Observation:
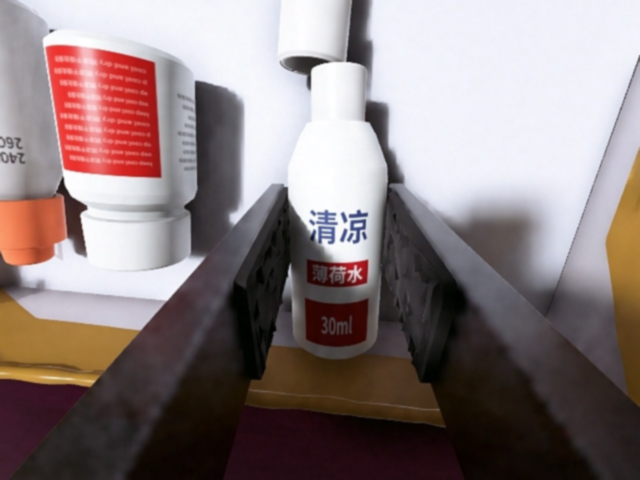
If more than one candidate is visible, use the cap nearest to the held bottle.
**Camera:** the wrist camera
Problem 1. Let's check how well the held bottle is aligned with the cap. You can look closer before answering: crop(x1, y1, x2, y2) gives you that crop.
crop(230, 30, 480, 280)
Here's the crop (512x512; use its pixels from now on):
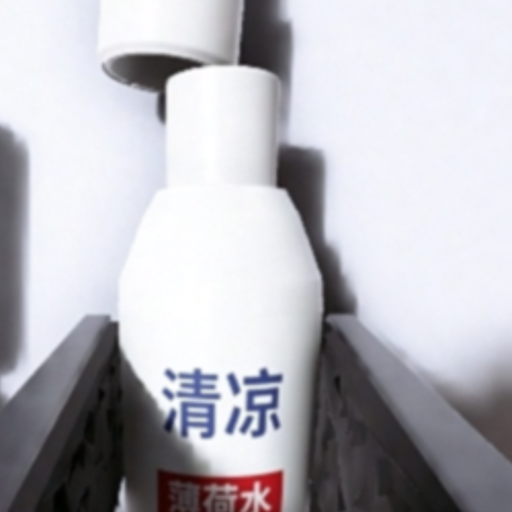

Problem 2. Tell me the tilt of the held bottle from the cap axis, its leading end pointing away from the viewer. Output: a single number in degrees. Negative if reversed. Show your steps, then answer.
If it were straight, the held bottle would be seen about 75° from end-on
It's seen about 76° from end-on
Its rear end leans 76 - 75 = 1° away from the viewer, so its leading end points toward the viewer
Answer: -1

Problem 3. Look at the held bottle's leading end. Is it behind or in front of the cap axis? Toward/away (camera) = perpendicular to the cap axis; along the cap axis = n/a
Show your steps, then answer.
Leading end at [222, 81], cap at [166, 75]
Gap along the axis ≈ 1.3 mm
Pushed straight in, it lands at [224, 70]
Its miss has a component of 12.4 px toward the viewer
Scale that way ≈ 2.47 px/mm
Offset = 12.4 / 2.47 = 5.0 mm
Answer: In front

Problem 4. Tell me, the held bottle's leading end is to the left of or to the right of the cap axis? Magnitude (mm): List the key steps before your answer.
Leading end at [222, 81], cap at [166, 75]
Gap along the axis ≈ 1.3 mm
Pushed straight in, it lands at [224, 70]
Its miss has a component of 56.6 px to the right
Scale that way ≈ 7.71 px/mm
Offset = 56.6 / 7.71 = 7.3 mm
Answer: 7.3 mm right

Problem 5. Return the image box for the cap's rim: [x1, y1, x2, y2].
[112, 55, 220, 92]

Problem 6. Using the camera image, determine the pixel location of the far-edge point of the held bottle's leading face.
[218, 96]

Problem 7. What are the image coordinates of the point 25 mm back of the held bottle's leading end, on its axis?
[219, 285]

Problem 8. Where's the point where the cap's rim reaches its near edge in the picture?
[165, 56]

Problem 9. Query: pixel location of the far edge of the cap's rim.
[167, 91]

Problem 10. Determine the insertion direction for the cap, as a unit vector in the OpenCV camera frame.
[0.10, -0.96, -0.28]

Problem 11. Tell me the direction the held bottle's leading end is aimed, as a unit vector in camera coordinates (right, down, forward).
[0.00, -0.96, -0.29]
